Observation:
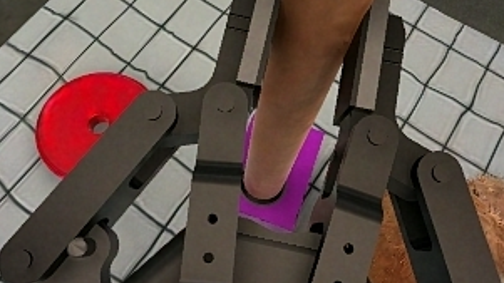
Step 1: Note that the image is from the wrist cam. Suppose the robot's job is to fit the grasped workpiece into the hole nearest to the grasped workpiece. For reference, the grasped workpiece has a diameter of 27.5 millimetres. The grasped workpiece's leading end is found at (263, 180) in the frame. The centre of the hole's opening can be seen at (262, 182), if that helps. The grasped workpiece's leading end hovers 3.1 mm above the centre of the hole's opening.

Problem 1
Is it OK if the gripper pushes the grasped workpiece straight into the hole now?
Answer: Yes. It's lined up and straight, so push it straight in.
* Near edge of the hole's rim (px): (256, 203)
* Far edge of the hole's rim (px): (268, 162)
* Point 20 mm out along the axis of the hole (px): (265, 173)
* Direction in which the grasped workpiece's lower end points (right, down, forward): [-0.07, 0.36, 0.93]
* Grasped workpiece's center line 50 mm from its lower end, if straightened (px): (270, 155)
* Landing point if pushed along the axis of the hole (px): (262, 181)
